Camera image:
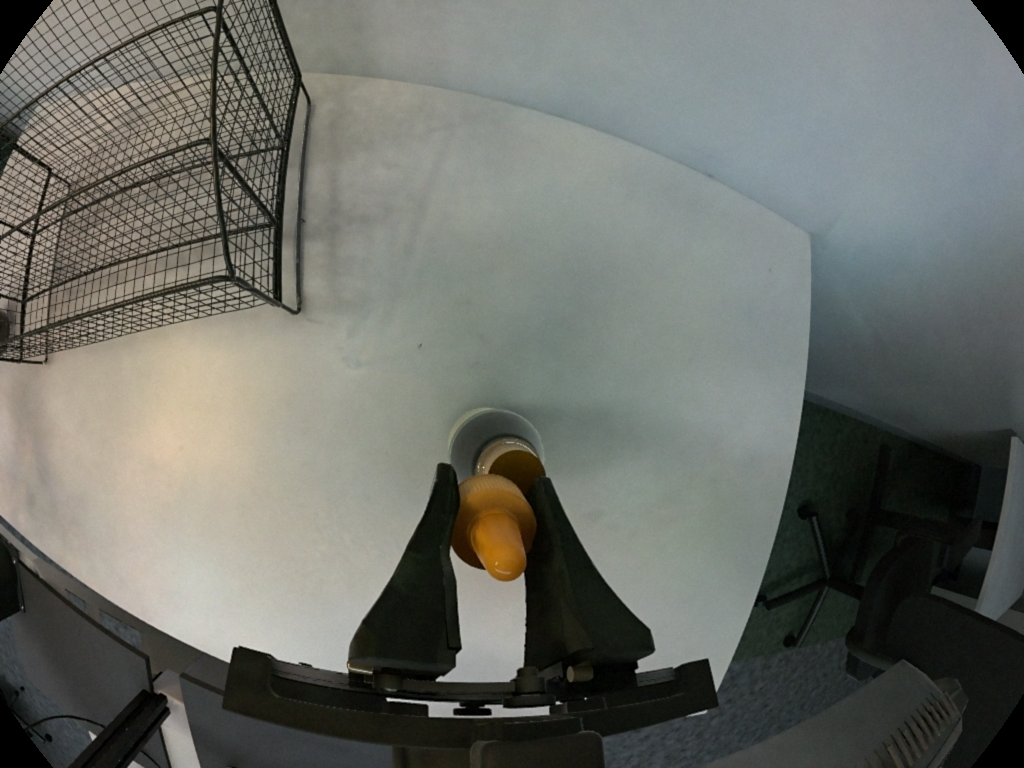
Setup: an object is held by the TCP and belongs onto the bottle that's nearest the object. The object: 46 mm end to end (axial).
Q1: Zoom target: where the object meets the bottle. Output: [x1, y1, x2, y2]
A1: [350, 330, 590, 570]
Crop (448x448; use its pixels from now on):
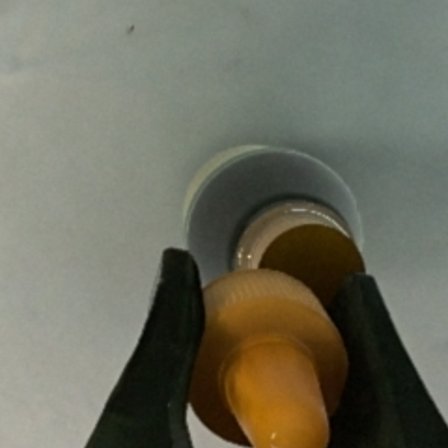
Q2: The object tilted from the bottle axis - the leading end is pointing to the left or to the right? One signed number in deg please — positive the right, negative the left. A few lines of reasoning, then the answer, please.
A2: Leading end at x=253, y=341
30 mm back along its center line: x=278, y=403
If it were straight, that would be at x=271, y=389
The difference has a component of 7.1 px to the right
At about 6.1 px/mm, that's 7.1 / 6.1 = 1.2 mm
Its back end leans asin(1.2 / 30) = 2° that way, so its leading end points to the left
Answer: -2
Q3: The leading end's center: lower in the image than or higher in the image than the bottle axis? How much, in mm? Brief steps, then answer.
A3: Leading end at x=253, y=341, bottle at x=311, y=278
Gap along the axis ≈ 19.4 mm
Pushed straight on, it lands at x=244, y=318
Its miss has a component of 38.0 px toward the bottom of the picture
Scale that way ≈ 4.3 px/mm
Offset = 38.0 / 4.3 = 8.8 mm
Answer: 8.8 mm lower
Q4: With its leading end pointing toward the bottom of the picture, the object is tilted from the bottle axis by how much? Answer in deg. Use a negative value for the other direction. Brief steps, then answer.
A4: Leading end at x=253, y=341
30 mm back along its center line: x=278, y=403
If it were straight, that would be at x=271, y=389
The difference has a component of 14.5 px toward the bottom of the picture
At about 5.65 px/mm, that's 14.5 / 5.65 = 2.6 mm
Its back end leans asin(2.6 / 30) = 5° that way, so its leading end points toward the top of the picture
Answer: -5
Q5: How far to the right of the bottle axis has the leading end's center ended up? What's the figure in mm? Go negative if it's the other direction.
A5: -15.2
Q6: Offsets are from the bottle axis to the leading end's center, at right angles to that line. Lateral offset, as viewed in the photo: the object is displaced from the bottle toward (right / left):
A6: Left
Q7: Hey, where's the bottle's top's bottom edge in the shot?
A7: x=311, y=332
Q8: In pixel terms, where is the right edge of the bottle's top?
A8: x=366, y=276
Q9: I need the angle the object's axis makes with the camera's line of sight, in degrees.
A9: 22
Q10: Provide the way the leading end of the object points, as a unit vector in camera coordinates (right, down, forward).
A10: [-0.20, -0.04, 0.98]
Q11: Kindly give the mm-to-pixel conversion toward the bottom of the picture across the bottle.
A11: 4.3
